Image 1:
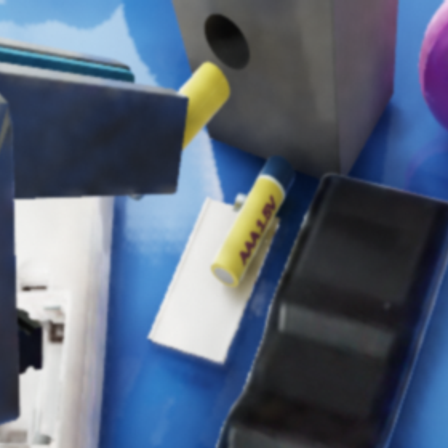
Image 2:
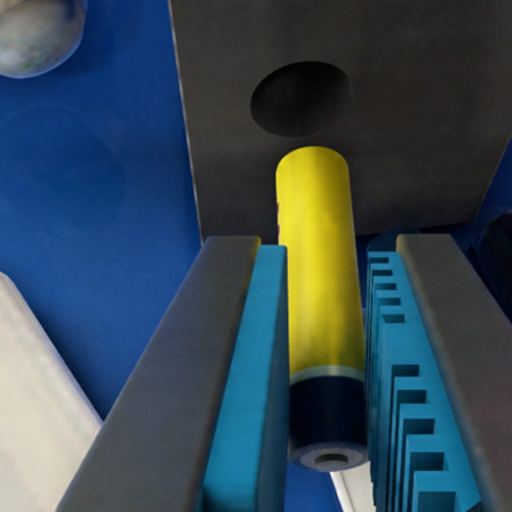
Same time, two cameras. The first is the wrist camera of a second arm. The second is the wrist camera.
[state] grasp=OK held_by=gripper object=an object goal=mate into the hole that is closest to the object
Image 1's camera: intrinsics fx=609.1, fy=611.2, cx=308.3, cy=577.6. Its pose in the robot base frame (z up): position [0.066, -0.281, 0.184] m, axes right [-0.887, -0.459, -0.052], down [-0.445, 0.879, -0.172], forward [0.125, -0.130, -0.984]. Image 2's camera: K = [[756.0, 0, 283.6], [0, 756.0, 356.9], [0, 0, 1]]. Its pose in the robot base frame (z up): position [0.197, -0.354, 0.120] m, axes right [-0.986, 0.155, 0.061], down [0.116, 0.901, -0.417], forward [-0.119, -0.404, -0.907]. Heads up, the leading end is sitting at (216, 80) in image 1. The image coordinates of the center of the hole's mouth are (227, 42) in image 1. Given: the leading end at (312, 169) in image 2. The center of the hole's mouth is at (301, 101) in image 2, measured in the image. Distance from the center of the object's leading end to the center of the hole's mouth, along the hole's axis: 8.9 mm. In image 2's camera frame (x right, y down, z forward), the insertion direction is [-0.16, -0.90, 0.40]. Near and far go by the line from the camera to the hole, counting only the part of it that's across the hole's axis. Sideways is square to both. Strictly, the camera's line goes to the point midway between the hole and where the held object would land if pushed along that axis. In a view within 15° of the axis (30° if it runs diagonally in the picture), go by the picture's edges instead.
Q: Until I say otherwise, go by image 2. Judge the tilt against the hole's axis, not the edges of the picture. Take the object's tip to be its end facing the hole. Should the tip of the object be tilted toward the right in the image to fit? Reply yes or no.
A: no

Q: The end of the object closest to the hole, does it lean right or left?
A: It leans right.

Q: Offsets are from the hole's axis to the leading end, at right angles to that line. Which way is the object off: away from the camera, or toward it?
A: away

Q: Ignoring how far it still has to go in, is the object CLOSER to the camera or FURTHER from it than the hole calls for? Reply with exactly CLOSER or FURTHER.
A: FURTHER

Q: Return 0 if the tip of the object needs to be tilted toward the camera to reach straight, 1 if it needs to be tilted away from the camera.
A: 0
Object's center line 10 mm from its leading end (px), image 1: (196, 104)
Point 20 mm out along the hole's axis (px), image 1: (193, 96)
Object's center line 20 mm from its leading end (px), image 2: (319, 288)
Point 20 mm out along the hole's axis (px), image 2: (326, 217)
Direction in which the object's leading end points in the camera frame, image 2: [-0.03, -0.89, 0.46]
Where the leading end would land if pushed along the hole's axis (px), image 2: (301, 121)
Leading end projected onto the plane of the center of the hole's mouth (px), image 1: (230, 57)
